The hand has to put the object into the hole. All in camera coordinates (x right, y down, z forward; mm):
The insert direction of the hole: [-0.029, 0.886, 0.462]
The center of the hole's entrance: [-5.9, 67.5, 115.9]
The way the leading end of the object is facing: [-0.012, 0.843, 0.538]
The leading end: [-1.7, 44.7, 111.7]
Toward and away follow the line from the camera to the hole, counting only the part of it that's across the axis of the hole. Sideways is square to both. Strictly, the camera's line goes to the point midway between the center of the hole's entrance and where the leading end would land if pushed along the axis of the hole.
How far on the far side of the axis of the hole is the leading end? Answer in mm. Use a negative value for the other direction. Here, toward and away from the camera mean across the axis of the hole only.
6.8

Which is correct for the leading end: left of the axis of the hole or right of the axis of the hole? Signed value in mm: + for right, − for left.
3.6

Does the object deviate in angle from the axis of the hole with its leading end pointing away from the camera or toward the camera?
Away

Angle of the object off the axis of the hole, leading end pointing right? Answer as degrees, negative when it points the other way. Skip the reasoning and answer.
1
